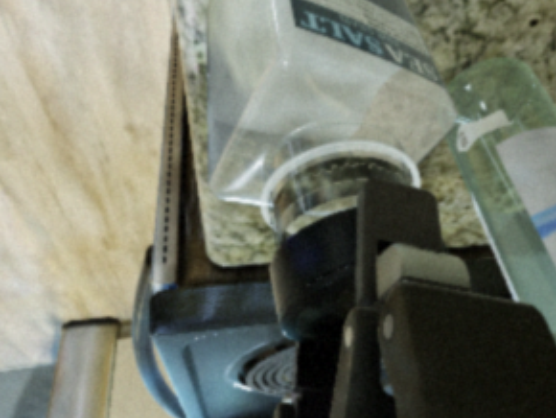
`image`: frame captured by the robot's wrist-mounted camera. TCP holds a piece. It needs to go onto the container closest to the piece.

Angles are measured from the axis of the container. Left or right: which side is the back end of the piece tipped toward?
Right

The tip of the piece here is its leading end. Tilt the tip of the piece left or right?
Right

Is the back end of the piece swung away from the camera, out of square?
Yes

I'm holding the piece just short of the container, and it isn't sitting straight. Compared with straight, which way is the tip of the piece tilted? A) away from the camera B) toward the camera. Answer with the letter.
B

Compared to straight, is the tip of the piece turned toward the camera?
Yes
